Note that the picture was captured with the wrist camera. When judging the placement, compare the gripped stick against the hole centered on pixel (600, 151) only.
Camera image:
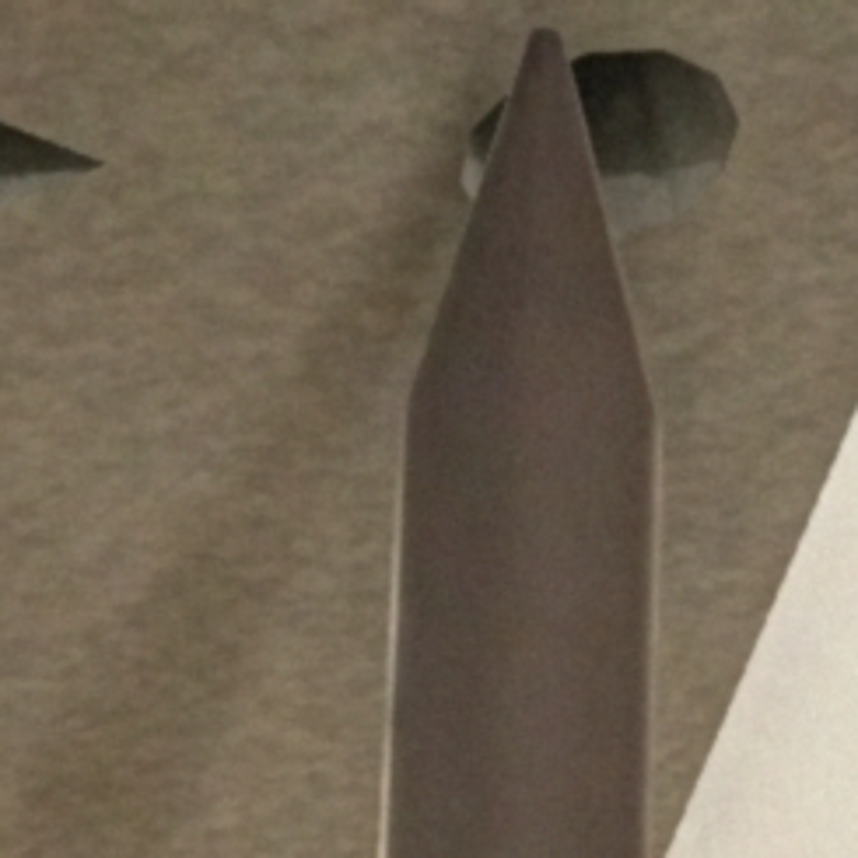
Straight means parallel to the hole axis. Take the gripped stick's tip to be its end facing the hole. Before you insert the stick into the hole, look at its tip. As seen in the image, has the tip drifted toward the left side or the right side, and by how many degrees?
The right side, 11 degrees
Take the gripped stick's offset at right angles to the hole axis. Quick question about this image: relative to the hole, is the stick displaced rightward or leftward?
It's displaced leftward.
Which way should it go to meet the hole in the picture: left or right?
Right
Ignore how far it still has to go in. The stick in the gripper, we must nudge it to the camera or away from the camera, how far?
Away from the camera, 8.4 mm.
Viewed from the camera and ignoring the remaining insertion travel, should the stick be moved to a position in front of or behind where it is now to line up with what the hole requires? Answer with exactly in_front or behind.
behind
